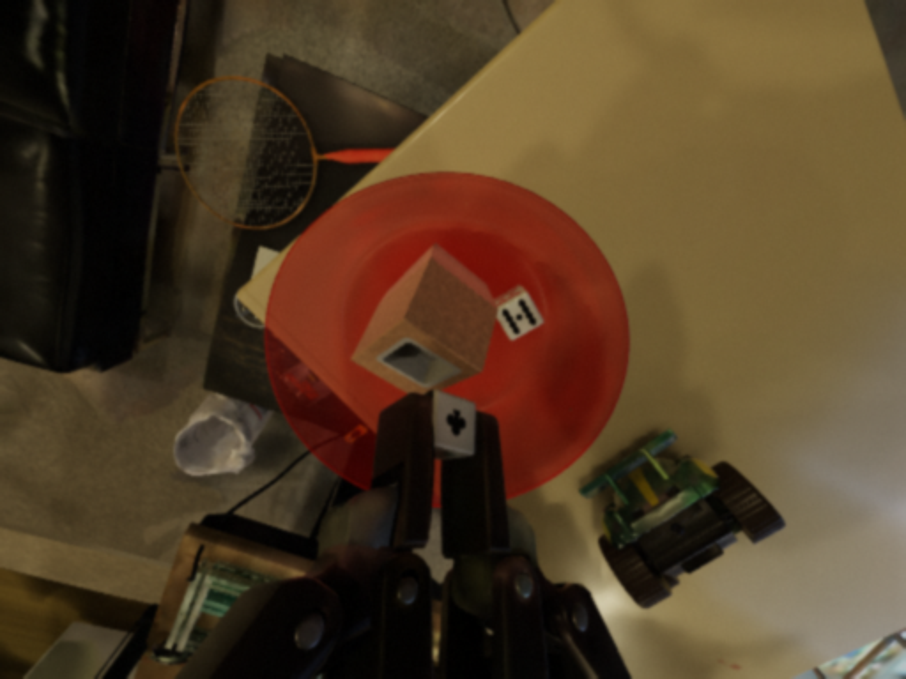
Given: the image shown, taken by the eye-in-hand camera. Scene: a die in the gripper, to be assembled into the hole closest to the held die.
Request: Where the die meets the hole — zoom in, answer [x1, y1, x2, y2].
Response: [310, 280, 520, 490]
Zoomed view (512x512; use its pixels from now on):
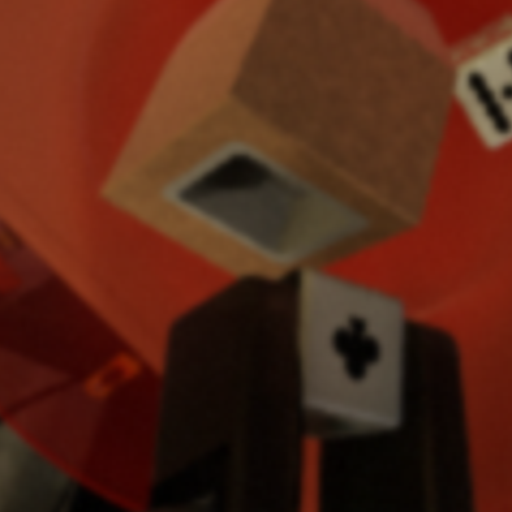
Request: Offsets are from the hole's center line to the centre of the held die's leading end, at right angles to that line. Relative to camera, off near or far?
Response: Far
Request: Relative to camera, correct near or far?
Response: Near
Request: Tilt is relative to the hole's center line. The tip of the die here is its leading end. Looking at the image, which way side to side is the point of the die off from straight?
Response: Left
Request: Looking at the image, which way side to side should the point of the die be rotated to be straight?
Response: Right
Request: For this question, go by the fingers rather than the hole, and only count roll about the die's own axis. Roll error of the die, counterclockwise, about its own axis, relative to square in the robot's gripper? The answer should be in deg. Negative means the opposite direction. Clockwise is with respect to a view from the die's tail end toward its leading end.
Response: -6.5
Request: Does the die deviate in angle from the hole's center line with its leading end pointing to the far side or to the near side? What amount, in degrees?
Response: Near side, 7.5°
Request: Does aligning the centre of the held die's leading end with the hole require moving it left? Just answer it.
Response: Yes
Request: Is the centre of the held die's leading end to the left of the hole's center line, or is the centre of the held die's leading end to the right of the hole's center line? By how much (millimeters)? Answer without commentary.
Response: Right, 10 mm
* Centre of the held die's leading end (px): x=316, y=293
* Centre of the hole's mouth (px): x=262, y=208
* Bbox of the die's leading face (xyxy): [226, 261, 407, 320]
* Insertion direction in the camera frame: [0.25, -0.77, 0.58]
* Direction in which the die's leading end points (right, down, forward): [0.07, -0.89, 0.45]
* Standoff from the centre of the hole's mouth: 8 mm
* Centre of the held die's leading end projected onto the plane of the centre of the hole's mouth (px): x=332, y=241
